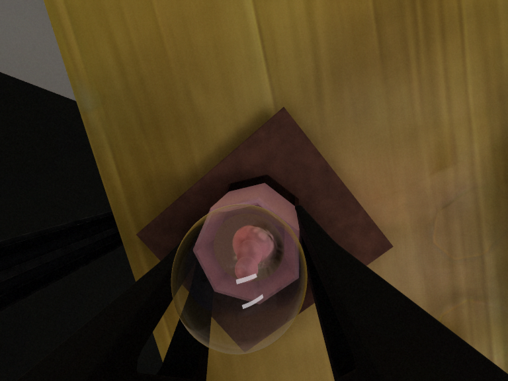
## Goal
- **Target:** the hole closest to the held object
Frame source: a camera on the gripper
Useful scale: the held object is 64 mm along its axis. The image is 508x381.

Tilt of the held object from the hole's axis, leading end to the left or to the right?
right
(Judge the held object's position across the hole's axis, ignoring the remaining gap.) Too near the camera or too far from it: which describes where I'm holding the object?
Too far from it.
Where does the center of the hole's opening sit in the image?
(257, 219)
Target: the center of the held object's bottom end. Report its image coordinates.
(256, 224)
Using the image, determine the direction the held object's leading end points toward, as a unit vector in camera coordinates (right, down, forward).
[0.12, -0.11, 0.99]
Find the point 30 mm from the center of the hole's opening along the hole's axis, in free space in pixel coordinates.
(257, 238)
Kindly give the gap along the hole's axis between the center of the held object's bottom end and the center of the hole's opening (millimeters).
2.4
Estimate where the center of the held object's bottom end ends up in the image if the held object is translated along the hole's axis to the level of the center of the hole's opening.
(256, 222)
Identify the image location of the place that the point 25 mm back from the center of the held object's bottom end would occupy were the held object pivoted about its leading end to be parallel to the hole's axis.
(255, 241)
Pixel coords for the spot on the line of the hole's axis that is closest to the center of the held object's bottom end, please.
(257, 220)
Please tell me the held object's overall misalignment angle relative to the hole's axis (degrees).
5.5
